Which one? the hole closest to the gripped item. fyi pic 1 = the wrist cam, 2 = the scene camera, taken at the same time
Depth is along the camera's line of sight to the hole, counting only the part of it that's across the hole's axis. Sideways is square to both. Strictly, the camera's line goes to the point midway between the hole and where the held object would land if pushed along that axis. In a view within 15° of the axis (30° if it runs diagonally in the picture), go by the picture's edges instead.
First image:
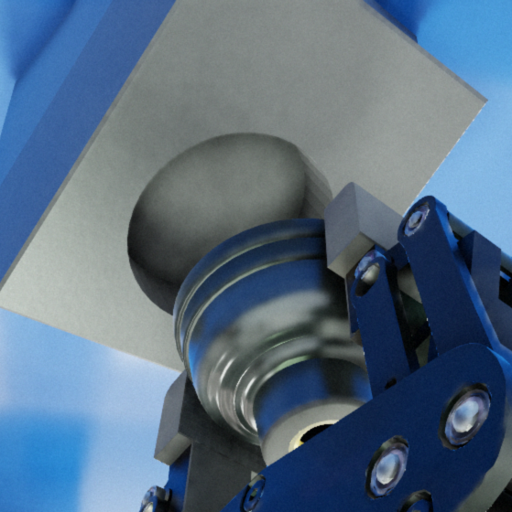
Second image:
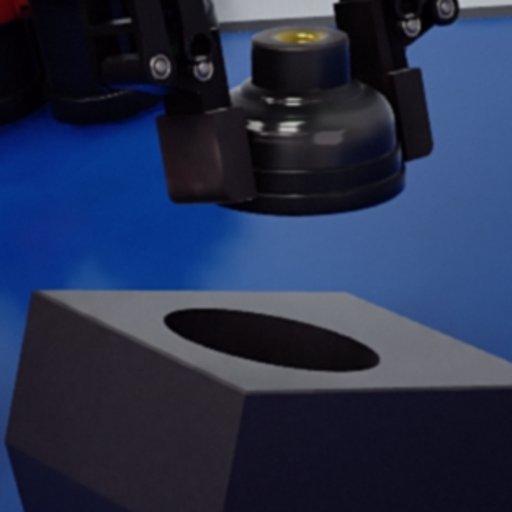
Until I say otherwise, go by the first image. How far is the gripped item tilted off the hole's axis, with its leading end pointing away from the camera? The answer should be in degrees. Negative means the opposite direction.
-2
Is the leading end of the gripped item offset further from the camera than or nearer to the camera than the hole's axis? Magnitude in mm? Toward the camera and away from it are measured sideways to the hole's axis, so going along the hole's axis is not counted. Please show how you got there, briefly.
The first image: leading end at (289, 309), hole at (235, 234)
The second image: leading end at (302, 188), hole at (272, 339)
Let g be the gap along the axis, d the offset away from the first image's camera, and s the offset to the right in the first image
s ≈ 0.5 mm
In the first image it looks 16.5 mm out along the axis: 0.54 g + 0.84 d = 16.5
In the second image it looks 30.6 mm out along the axis: 0.98 g - 0.21 d + 0.06 s = 30.6
Solving: g = 31.1 mm, d = -0.4 mm
Answer: nearer, 0.4 mm
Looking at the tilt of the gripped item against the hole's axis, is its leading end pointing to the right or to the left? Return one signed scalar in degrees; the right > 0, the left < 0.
13
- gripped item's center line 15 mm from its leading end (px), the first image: (305, 369)
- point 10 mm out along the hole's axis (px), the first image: (251, 257)
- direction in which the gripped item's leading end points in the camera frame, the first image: [-0.22, -0.65, 0.73]
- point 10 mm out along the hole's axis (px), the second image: (281, 291)
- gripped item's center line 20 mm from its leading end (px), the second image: (300, 91)
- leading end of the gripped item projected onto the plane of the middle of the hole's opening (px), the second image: (273, 338)
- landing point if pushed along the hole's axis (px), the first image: (236, 231)
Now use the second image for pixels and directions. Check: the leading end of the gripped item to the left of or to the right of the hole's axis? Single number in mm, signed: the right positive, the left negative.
0.3
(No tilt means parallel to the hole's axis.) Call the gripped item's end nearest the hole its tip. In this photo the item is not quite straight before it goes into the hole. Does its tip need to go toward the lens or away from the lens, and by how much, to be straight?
Toward the lens, 6°
